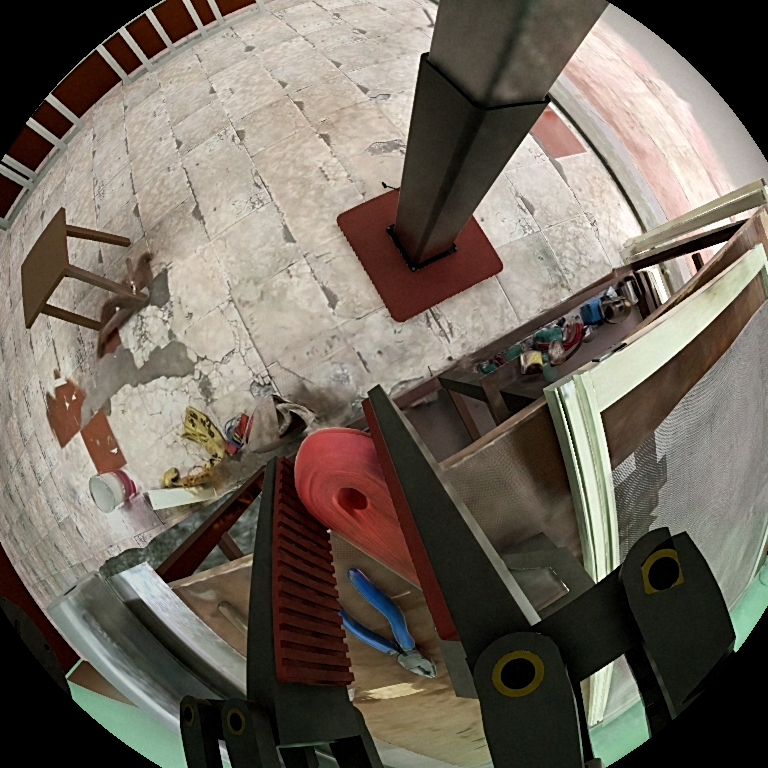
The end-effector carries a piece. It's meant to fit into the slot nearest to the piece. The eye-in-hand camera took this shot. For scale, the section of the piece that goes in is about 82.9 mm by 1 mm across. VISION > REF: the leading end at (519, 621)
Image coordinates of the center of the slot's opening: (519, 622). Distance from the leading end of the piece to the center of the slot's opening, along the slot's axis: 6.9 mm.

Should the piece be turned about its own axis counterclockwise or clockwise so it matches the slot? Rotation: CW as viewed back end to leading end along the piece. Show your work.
Across its leading end, its midline runs from (469, 645) to (569, 591)
Matched to the slot, that would run from (470, 647) to (568, 589)
So it's rolled about 2° clockwise
Final answer: counterclockwise
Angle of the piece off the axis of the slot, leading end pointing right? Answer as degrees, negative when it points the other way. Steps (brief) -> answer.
Leading end at (519, 621)
50 mm back along its center line: (499, 607)
If it were straight, that would be at (507, 602)
The difference has a component of 9.8 px left
At about 1.69 px/mm, that's 9.8 / 1.69 = 5.8 mm
Its back end leans asin(5.8 / 50) = 7° that way, so its leading end points right
Final answer: +7
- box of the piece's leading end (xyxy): [469, 590, 568, 646]
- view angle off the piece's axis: 19 degrees
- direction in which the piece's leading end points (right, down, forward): [0.57, 0.74, 0.36]
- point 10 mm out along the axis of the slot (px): (517, 619)
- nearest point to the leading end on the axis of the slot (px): (518, 620)
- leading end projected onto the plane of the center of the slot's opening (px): (520, 623)
